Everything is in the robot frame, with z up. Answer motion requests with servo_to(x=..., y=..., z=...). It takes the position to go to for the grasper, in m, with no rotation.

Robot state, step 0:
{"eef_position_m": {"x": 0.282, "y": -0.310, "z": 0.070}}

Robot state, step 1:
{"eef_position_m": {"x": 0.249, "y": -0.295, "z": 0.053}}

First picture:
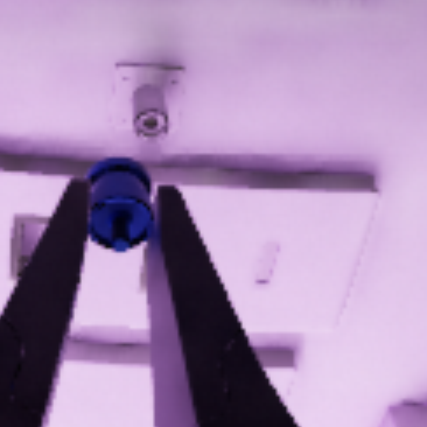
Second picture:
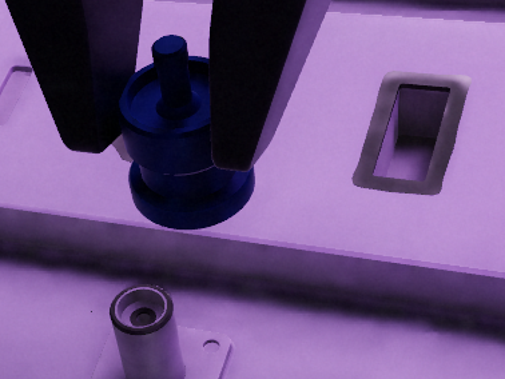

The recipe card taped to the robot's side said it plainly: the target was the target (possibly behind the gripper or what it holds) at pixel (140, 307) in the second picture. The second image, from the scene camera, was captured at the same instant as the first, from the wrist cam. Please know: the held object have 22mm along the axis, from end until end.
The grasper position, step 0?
{"x": 0.282, "y": -0.310, "z": 0.070}

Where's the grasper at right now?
{"x": 0.249, "y": -0.295, "z": 0.053}

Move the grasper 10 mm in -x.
servo_to(x=0.239, y=-0.295, z=0.053)

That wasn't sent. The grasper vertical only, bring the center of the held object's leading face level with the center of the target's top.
servo_to(x=0.249, y=-0.295, z=0.034)
